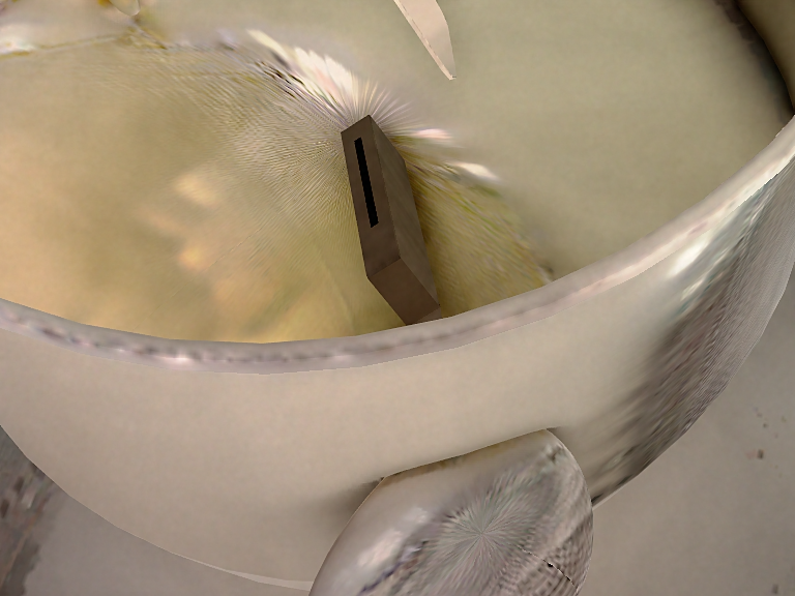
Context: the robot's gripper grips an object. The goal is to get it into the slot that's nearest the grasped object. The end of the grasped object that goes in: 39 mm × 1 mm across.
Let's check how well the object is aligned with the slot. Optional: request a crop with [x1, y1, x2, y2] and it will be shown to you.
[320, 0, 730, 410]
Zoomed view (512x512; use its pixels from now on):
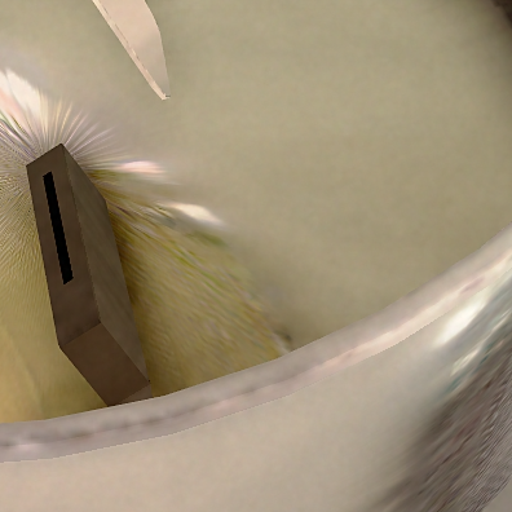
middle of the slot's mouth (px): (57, 225)
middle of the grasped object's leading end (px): (163, 65)
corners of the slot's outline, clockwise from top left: (42, 176), (51, 170), (73, 278), (63, 284)
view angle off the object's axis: 67 degrees
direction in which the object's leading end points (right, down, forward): [0.53, 0.70, 0.48]
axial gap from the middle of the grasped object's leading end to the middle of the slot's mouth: 8.2 mm
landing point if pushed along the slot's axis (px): (187, 98)
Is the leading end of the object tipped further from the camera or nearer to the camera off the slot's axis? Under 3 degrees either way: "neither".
neither
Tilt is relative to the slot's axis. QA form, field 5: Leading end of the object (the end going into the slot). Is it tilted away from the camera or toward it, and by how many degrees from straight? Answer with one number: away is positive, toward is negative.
-2°
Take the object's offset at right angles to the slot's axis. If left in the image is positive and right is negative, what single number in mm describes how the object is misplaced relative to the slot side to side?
-32.4 mm
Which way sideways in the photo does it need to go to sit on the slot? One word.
left
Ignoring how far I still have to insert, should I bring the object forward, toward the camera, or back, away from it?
I should bring it forward.
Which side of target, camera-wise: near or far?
Far.
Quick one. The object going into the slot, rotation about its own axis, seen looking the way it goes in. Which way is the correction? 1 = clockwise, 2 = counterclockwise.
2
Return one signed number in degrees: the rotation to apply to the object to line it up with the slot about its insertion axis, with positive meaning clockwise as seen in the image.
-3
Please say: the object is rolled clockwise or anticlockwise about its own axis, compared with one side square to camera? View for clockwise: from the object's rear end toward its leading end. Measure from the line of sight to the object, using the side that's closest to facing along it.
clockwise
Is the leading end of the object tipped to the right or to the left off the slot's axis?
left
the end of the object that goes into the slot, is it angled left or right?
left
